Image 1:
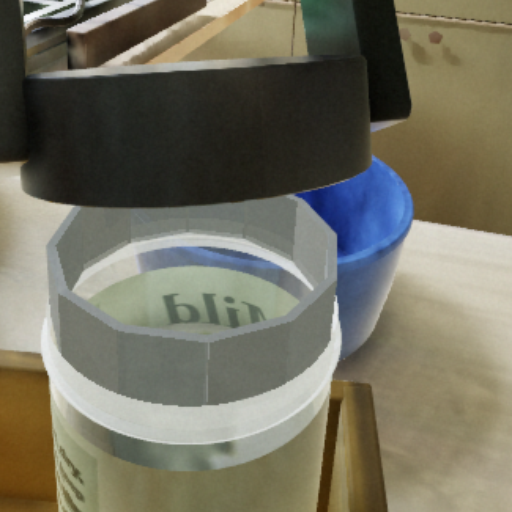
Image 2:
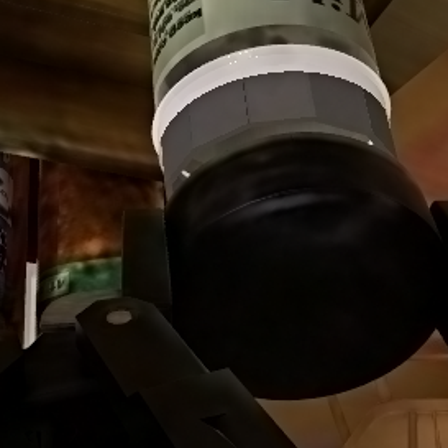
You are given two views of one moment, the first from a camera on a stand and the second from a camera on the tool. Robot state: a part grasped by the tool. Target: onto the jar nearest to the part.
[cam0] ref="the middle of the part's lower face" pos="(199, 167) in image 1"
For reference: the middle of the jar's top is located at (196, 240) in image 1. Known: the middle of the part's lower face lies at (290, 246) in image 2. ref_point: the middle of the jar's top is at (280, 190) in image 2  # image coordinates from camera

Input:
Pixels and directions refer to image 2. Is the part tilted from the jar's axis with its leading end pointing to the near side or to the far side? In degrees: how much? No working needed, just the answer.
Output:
Far side, 18 degrees

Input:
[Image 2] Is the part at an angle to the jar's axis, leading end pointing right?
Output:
No

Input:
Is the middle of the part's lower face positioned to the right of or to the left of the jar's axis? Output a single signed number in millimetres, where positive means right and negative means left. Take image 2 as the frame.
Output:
0.4
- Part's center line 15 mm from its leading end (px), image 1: (193, 69)
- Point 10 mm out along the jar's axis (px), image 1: (197, 184)
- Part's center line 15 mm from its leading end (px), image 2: (303, 302)
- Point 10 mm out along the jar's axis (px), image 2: (286, 234)
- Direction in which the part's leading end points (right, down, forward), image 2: [-0.04, -0.61, 0.79]
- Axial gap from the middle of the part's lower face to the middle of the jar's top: 12.6 mm
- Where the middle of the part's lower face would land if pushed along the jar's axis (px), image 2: (281, 190)
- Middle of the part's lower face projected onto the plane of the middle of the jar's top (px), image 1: (197, 239)
